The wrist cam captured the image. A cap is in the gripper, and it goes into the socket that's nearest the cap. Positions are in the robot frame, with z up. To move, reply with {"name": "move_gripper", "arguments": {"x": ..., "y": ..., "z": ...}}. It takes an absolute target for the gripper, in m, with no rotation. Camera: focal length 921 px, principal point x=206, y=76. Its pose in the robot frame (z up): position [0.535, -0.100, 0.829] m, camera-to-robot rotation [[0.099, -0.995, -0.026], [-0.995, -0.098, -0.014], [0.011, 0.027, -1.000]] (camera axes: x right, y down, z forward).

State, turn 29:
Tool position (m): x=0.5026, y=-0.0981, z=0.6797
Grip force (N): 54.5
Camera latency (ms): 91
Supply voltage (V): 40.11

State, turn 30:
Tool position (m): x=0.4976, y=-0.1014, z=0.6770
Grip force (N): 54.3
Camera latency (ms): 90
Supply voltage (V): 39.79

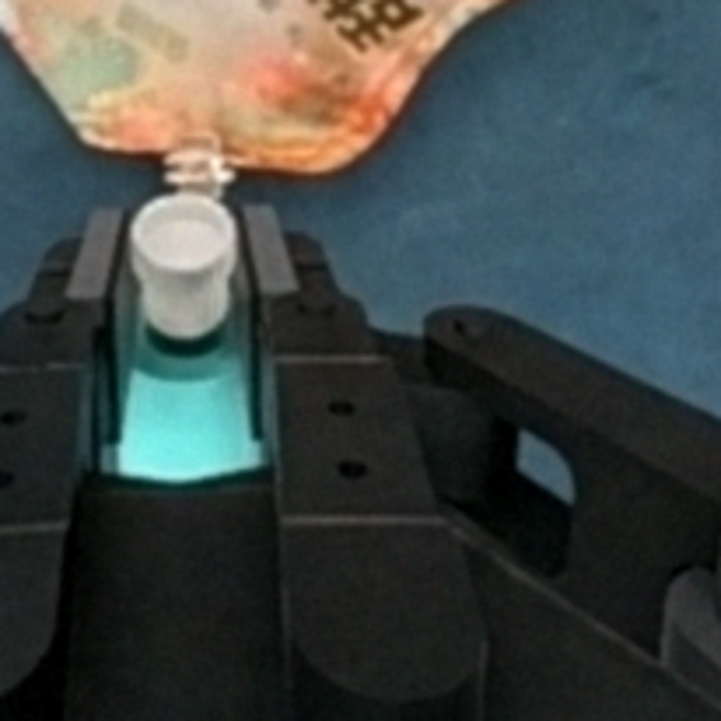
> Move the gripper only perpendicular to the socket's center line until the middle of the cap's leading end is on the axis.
{"name": "move_gripper", "arguments": {"x": 0.4988, "y": -0.1012, "z": 0.6741}}
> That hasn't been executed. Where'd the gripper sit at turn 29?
x=0.5026, y=-0.0981, z=0.6797
